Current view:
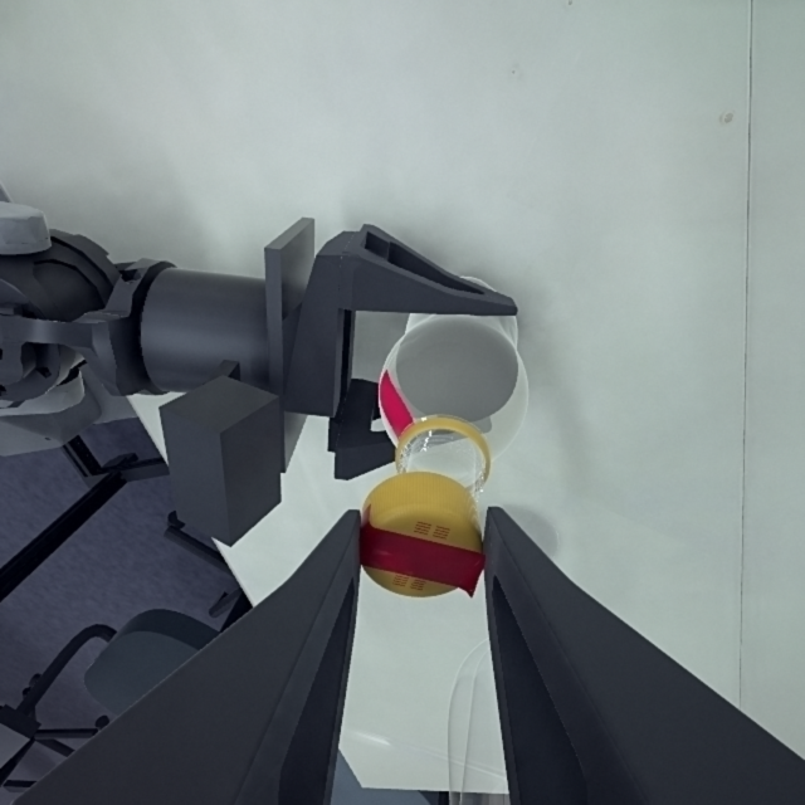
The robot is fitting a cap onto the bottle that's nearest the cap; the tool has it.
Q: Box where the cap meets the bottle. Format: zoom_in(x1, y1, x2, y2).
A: zoom_in(300, 330, 570, 600)
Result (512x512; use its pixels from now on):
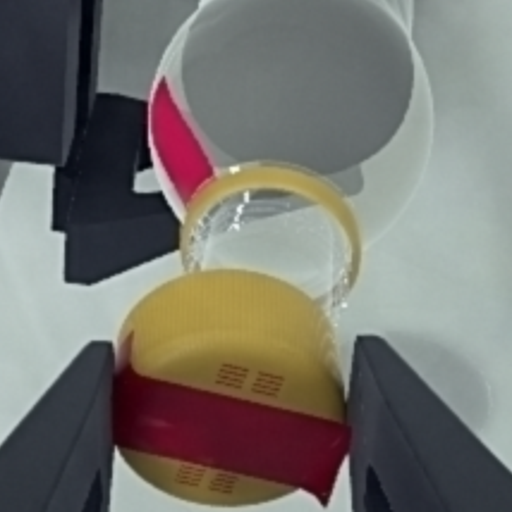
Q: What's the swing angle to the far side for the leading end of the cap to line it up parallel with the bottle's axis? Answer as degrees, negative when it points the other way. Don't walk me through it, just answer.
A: -2
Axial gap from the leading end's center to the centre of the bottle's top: 23 mm
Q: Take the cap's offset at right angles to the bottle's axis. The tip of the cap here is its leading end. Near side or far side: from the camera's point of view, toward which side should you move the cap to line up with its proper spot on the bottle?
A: Far side
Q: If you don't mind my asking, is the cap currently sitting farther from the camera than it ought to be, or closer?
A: closer
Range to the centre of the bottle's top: 14.8 cm
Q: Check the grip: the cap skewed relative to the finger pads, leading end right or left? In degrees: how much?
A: 0°
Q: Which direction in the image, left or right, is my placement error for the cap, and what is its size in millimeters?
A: Left, 4 mm
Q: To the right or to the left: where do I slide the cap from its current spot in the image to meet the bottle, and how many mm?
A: To the right, 4 mm
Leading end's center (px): (226, 358)
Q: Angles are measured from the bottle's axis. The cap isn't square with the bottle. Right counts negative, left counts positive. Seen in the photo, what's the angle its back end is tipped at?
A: -8°
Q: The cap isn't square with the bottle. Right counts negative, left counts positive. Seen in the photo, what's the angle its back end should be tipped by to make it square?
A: 8°
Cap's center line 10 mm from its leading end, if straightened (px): (215, 413)
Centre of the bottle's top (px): (262, 300)
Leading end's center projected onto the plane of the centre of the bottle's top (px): (247, 254)
